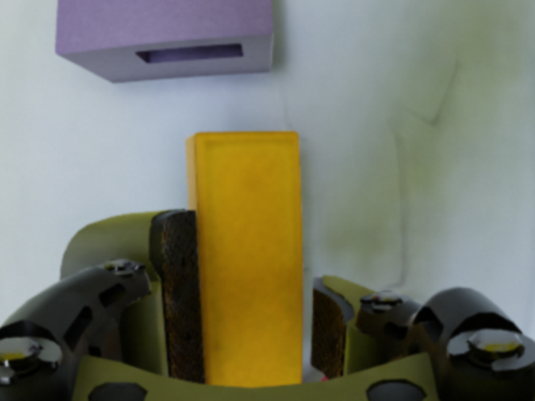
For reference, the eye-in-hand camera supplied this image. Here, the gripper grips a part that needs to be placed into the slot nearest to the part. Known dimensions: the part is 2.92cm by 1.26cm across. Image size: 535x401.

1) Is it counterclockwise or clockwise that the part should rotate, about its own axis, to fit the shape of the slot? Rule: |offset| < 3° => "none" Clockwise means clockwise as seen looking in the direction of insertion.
Counterclockwise
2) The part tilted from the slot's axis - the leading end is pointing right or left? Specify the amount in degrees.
0°
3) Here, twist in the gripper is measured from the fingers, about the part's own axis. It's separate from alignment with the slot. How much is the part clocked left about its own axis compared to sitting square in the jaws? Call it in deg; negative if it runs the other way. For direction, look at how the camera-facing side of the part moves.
-22
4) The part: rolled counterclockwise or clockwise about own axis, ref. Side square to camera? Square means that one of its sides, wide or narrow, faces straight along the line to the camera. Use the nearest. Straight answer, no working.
Clockwise
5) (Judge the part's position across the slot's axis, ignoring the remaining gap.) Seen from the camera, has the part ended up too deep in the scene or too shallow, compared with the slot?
Too shallow
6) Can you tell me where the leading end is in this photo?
(241, 133)
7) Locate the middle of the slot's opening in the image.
(190, 53)
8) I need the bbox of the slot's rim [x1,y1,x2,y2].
[133, 43, 243, 63]
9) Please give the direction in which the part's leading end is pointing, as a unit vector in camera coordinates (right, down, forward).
[-0.04, -1.00, 0.01]
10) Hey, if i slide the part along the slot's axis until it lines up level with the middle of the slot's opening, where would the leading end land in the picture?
(237, 42)
